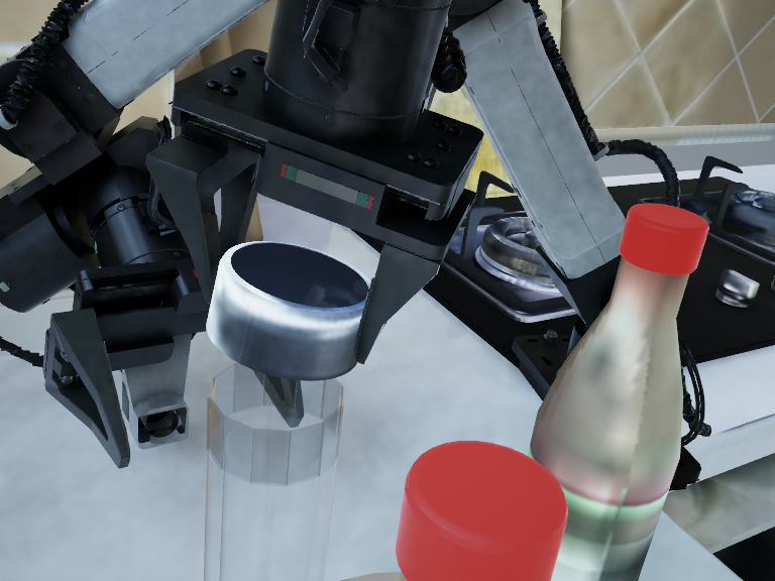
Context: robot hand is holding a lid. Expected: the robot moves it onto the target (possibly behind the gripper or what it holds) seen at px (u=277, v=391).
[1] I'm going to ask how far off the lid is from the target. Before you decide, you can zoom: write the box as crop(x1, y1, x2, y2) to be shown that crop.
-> crop(180, 230, 420, 470)
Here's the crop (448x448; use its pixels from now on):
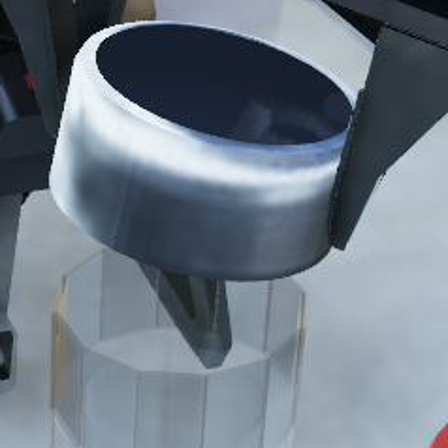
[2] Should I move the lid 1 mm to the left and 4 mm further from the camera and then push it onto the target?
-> No. That move goes the wrong way. Swing the lid's top 9 degrees to the left, pivoting on its lower end. Move the lid 1 mm to the left and 4 mm nearer to the camera. Then push it straight on.
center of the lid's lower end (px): x=195, y=201
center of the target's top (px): x=182, y=301
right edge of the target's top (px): x=309, y=308
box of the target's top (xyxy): [52, 236, 307, 377]
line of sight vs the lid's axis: 62 degrees
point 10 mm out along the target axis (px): x=184, y=265
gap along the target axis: 25 mm
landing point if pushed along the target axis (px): x=189, y=292
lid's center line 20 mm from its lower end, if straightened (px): x=200, y=123
